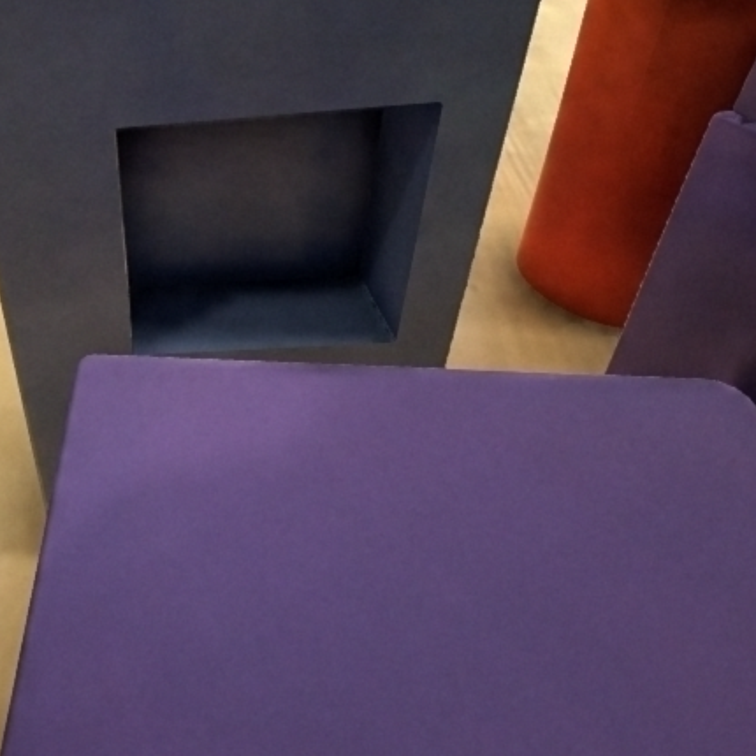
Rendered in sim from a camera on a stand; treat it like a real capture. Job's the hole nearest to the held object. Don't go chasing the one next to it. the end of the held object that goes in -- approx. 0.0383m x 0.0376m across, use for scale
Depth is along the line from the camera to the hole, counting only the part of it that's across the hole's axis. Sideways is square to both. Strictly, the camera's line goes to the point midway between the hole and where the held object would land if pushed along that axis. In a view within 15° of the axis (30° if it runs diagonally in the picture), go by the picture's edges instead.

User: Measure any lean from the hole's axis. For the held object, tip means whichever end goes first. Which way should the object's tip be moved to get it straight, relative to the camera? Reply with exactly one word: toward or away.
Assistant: away
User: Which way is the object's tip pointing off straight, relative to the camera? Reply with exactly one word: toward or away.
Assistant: toward
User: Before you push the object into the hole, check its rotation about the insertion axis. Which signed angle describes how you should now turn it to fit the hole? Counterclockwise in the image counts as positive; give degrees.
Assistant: -8.1°
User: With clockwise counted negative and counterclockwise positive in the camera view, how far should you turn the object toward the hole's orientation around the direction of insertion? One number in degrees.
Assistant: -8.1°
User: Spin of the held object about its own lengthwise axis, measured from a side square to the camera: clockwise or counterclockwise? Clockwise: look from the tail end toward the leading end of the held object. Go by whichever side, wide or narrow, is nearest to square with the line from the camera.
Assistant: Clockwise
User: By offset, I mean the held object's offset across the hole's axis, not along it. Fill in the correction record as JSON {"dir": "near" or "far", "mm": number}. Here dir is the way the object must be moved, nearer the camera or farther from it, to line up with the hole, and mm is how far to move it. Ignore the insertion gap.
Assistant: {"dir": "far", "mm": 3.0}
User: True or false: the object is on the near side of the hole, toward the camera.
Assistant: True
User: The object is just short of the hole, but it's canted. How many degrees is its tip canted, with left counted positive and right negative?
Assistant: -14.7°
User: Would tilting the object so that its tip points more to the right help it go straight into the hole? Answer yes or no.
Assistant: no
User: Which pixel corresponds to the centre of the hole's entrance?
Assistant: (268, 244)
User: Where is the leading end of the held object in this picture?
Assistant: (352, 463)
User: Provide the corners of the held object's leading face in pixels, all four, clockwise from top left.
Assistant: (76, 341), (740, 368), (562, 557), (167, 509)
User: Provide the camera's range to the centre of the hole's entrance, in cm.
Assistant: 8.4 cm
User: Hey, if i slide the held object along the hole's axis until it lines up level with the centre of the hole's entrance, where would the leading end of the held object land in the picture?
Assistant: (261, 228)
